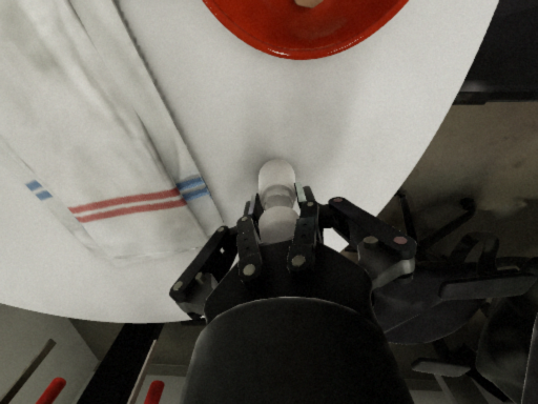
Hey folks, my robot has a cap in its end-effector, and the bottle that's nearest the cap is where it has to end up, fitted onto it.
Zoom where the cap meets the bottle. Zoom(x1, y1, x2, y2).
zoom(230, 170, 340, 280)
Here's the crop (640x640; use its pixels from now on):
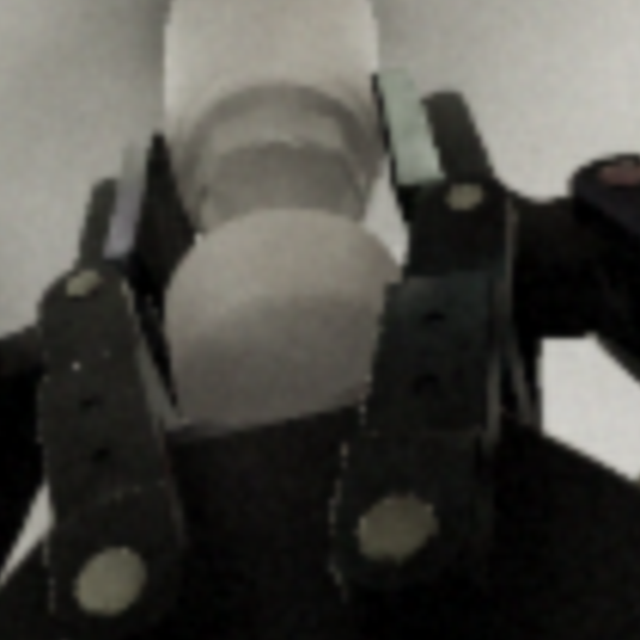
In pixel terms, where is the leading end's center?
(287, 314)
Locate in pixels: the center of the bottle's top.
(279, 211)
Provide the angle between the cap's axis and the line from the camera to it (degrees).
40°
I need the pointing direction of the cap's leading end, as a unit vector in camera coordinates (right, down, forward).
[0.00, -0.55, 0.83]
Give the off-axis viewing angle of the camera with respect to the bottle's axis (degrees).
31°
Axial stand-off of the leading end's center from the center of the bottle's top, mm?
29.3 mm
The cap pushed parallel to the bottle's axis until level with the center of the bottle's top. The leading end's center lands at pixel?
(278, 200)
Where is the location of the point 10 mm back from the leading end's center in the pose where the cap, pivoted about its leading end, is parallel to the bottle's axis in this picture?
(290, 363)
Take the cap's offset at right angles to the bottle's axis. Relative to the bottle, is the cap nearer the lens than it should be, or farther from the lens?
Nearer
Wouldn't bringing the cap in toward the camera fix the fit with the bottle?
No
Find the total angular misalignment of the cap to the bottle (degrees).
4°
